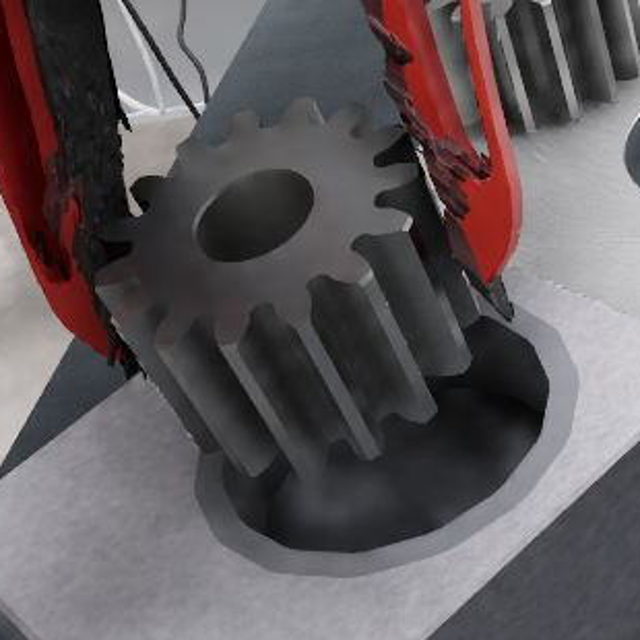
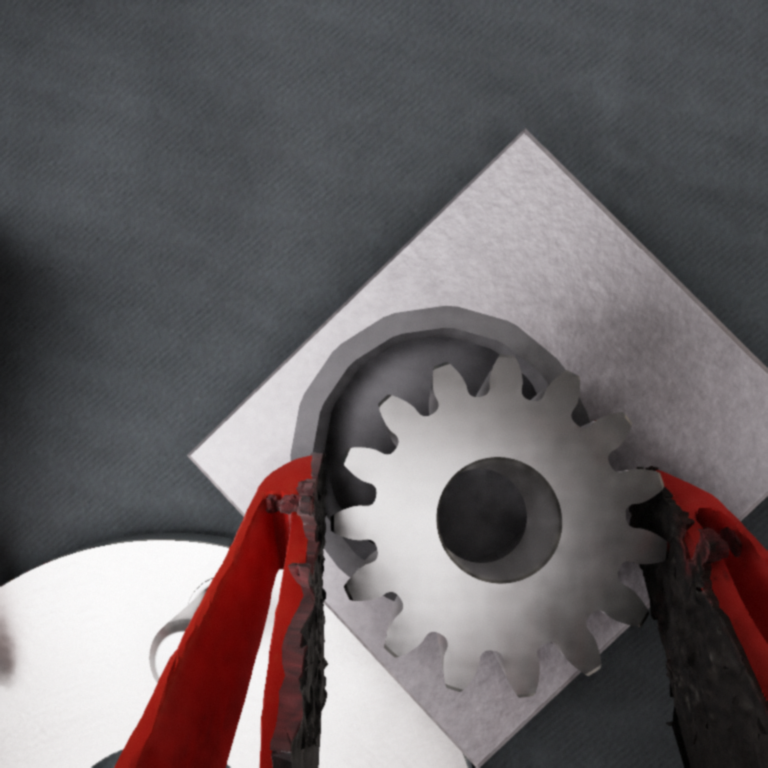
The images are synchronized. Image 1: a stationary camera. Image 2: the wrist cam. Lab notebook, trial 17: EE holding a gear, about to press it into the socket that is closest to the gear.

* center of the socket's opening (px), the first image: (381, 421)
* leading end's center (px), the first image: (326, 350)
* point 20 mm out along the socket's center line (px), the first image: (331, 305)
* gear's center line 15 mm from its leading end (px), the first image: (285, 274)
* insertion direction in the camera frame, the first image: [0.29, 0.72, 0.63]
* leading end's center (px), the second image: (479, 515)
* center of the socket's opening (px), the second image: (440, 456)
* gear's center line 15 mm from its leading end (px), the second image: (489, 517)
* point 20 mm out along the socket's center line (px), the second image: (444, 467)
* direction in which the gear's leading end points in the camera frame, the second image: [0.05, 0.17, 0.98]
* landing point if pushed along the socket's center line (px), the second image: (476, 509)
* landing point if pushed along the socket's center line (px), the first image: (341, 385)
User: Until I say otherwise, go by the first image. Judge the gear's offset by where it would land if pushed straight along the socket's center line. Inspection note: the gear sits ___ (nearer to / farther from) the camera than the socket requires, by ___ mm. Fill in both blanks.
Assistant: Farther from, 10 mm
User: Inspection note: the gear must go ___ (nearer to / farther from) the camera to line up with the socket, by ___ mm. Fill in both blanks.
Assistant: Nearer to, 10 mm
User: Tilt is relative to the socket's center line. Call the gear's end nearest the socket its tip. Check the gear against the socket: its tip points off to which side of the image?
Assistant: Right
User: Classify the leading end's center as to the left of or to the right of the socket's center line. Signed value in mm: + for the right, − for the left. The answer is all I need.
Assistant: -3
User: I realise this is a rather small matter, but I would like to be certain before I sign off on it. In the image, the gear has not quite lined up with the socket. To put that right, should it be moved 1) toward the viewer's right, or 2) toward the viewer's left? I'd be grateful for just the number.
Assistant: 1
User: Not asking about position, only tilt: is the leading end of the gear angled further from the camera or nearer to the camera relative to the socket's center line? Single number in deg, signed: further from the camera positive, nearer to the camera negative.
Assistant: 7
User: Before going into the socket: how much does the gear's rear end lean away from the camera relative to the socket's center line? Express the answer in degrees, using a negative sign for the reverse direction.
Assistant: -7
